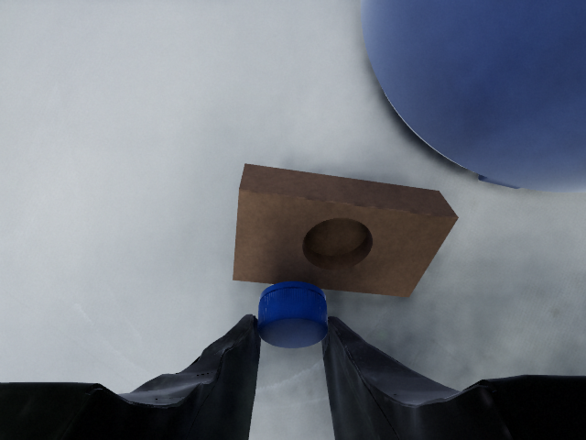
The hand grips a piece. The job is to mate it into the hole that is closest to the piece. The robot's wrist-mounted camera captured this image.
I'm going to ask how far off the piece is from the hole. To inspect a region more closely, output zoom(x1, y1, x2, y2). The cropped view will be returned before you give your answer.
zoom(170, 120, 390, 340)
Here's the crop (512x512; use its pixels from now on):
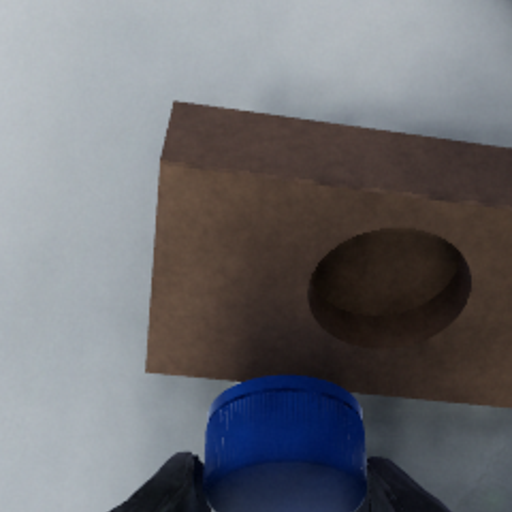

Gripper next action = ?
Swing the piece's tail end 7° towards the camera, pivoting on its leading end. Move the piece 21.6 mm right and 18.5 mm towards the camera. Then slide it straight in.

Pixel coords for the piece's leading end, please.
(284, 419)

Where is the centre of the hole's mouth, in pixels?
(389, 292)

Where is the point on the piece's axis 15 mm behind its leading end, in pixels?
(286, 495)

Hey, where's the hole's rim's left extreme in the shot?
(308, 300)

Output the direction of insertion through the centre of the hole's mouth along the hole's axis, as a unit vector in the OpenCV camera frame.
[-0.02, -0.61, 0.79]

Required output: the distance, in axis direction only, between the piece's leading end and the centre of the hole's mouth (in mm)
12.3 mm

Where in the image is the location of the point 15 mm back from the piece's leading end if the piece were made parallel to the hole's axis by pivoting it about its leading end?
(286, 490)

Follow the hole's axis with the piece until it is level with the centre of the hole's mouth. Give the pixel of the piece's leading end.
(283, 369)

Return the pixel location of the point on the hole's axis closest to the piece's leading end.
(398, 341)
